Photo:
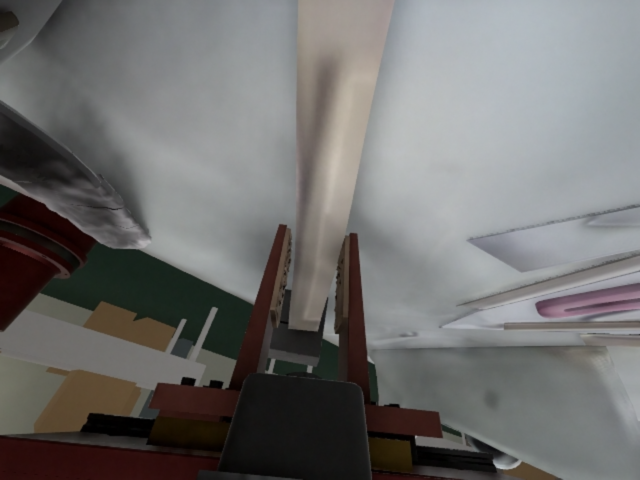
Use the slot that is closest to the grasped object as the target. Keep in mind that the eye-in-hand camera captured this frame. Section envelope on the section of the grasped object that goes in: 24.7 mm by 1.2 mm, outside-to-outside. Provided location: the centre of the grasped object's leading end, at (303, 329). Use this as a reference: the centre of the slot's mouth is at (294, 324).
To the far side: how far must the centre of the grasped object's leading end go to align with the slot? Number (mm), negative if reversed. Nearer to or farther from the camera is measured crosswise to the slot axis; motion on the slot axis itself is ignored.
4

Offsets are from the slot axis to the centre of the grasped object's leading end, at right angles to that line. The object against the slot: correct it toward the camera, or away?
away

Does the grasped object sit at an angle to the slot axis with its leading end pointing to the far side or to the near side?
Near side

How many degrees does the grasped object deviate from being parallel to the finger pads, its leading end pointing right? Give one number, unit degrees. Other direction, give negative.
-0.2

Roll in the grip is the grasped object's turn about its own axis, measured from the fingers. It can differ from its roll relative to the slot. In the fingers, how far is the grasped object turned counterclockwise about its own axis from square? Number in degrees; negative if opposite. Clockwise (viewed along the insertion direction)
0.0

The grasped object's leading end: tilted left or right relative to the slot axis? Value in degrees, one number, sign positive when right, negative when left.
-0.9

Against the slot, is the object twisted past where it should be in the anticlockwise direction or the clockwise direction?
anticlockwise

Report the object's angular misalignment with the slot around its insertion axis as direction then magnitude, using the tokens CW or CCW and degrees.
CCW 4.2
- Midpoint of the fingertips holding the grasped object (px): (316, 244)
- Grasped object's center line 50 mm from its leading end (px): (306, 304)
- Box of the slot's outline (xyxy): [279, 320, 309, 328]
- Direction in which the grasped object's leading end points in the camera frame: [-0.10, 0.62, 0.77]
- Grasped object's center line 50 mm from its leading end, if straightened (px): (305, 306)
